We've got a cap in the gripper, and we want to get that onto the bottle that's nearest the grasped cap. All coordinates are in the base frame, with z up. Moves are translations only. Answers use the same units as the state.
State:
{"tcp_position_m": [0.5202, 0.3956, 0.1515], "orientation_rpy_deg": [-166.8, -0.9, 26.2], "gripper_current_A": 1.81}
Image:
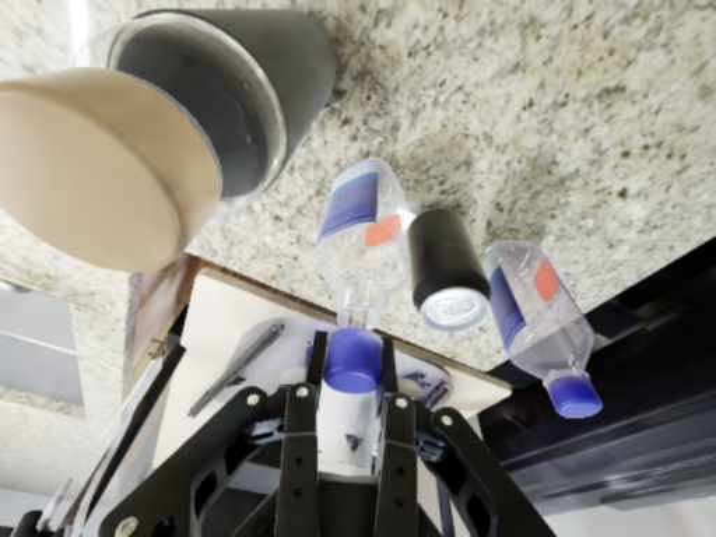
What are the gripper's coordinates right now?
[0.5202, 0.3956, 0.1515]
